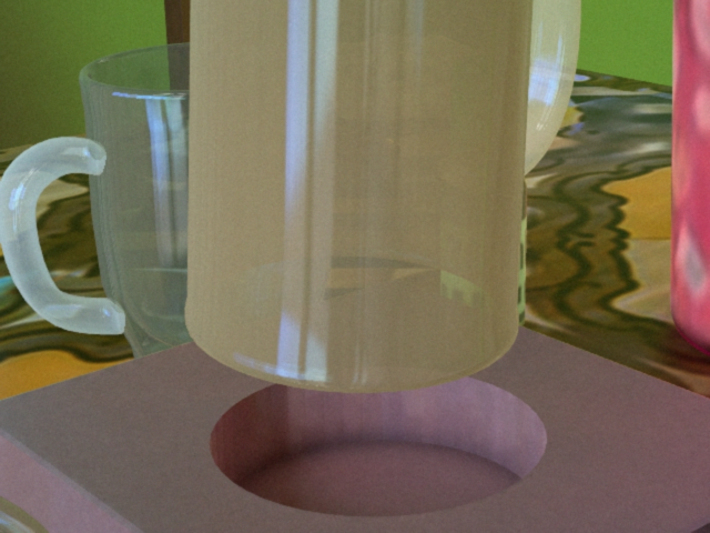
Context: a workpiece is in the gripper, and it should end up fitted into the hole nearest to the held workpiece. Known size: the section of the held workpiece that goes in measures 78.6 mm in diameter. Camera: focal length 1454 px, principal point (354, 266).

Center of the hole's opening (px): (377, 433)
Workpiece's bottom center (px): (351, 317)
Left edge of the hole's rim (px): (210, 437)
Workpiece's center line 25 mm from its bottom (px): (354, 219)
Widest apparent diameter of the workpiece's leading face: 332 px
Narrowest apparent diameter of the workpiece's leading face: 141 px
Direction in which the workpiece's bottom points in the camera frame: [-0.03, 0.92, 0.39]
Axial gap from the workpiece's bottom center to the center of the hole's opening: 28.8 mm
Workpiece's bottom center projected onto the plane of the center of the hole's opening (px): (354, 427)
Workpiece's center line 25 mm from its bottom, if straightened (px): (349, 217)

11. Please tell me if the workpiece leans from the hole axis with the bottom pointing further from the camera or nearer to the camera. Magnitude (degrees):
3° further

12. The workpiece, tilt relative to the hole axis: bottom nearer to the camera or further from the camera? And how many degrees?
3° further

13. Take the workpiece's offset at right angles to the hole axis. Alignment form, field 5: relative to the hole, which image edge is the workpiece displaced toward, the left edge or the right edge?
Left edge

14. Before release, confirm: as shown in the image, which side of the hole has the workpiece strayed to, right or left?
Left

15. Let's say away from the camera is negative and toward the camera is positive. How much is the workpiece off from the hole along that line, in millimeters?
-3.7 mm

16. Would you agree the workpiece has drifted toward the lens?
No

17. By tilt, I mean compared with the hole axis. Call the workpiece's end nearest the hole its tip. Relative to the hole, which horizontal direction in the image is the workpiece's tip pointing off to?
Left

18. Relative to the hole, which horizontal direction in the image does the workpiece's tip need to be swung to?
Right
